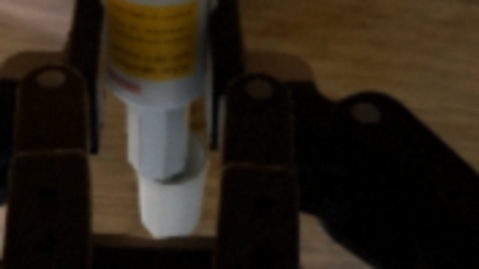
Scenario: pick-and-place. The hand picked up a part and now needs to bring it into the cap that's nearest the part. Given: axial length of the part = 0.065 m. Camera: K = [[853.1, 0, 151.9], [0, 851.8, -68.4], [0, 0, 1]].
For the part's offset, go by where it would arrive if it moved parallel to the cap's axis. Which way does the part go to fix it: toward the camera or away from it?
Away from the camera, 7.0 mm.
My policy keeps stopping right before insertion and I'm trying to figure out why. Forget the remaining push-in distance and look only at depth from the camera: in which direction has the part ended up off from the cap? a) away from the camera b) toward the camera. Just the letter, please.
b
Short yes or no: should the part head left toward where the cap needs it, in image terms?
No
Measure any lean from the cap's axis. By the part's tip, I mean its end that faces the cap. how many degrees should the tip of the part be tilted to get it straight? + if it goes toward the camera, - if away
-5°
